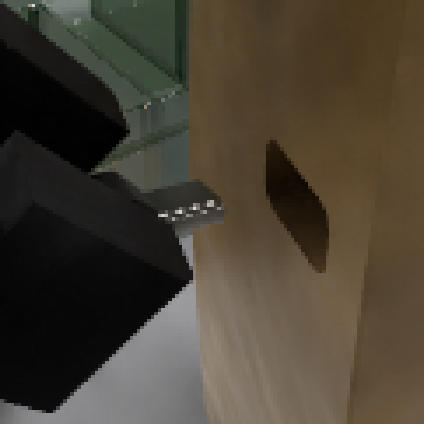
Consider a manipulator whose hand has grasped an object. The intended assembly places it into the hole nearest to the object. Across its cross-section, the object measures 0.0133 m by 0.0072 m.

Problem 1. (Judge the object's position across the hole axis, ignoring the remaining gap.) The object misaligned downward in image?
No
